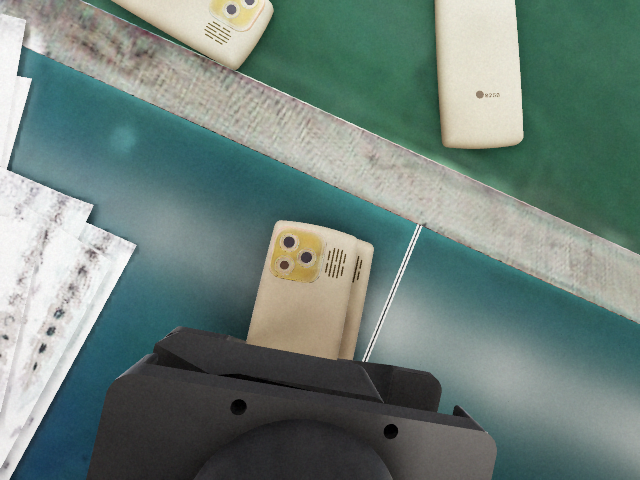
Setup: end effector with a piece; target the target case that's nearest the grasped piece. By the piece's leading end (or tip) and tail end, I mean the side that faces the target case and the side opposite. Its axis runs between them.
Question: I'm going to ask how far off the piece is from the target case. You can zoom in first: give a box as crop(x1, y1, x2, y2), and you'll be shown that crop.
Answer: crop(130, 130, 480, 480)
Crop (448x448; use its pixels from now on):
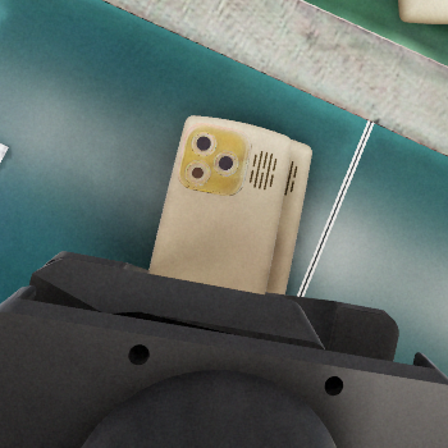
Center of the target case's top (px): (235, 267)
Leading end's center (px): (211, 264)
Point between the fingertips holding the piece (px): (204, 296)
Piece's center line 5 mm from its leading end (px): (211, 267)
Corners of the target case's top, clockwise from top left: (213, 128), (307, 147), (256, 408), (160, 391)
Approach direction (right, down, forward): [-0.03, 0.03, 1.00]
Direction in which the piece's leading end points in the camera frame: [-0.11, 0.02, 0.99]
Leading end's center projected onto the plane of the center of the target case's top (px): (211, 261)
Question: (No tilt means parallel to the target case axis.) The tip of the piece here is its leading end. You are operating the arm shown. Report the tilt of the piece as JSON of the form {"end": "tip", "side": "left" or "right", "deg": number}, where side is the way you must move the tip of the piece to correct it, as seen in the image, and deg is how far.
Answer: {"end": "tip", "side": "right", "deg": 4}
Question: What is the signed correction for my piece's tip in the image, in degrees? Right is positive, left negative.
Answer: 4°
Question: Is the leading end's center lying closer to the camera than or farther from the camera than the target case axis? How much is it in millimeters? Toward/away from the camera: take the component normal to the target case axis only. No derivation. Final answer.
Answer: Closer, 2.2 mm
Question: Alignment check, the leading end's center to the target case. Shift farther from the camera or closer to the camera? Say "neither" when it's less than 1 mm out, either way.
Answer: Farther
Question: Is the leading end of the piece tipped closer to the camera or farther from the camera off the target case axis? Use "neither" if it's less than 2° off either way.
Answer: neither
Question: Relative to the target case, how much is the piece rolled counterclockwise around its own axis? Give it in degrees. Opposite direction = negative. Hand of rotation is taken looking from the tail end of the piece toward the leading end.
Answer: 0
